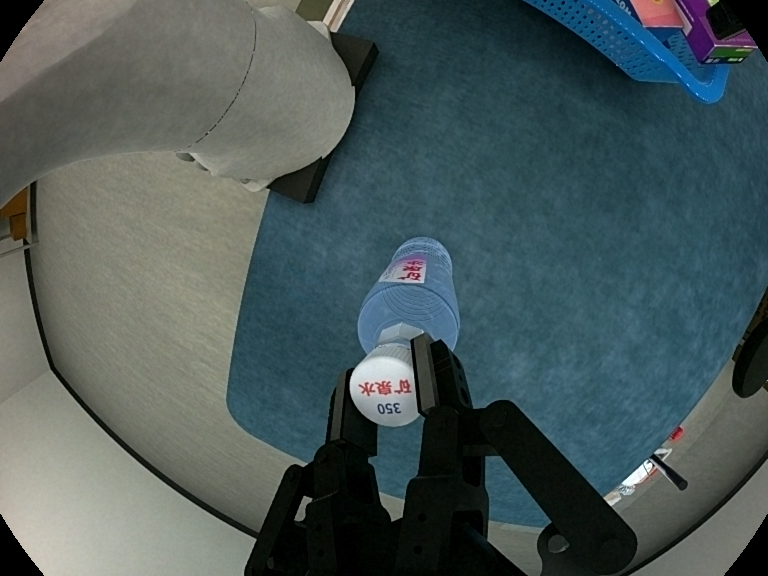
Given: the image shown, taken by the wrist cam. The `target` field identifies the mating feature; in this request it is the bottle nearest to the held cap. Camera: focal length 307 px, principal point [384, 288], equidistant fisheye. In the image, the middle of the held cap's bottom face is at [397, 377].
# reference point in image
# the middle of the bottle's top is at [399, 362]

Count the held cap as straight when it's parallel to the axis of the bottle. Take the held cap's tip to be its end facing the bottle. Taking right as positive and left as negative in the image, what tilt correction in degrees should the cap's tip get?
-9.6°
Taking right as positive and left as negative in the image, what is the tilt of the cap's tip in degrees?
9.6°
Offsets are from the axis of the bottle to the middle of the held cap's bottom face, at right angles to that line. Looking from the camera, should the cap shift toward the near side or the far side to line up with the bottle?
Near side
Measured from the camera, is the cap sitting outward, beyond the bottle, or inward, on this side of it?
Outward
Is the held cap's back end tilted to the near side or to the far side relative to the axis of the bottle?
Near side
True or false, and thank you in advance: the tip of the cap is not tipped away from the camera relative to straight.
False
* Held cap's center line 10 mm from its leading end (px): [390, 387]
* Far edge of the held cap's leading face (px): [388, 406]
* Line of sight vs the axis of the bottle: 33.7 degrees
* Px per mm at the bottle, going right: 2.2
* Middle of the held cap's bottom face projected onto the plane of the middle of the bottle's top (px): [398, 370]
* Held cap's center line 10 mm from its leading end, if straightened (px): [393, 391]
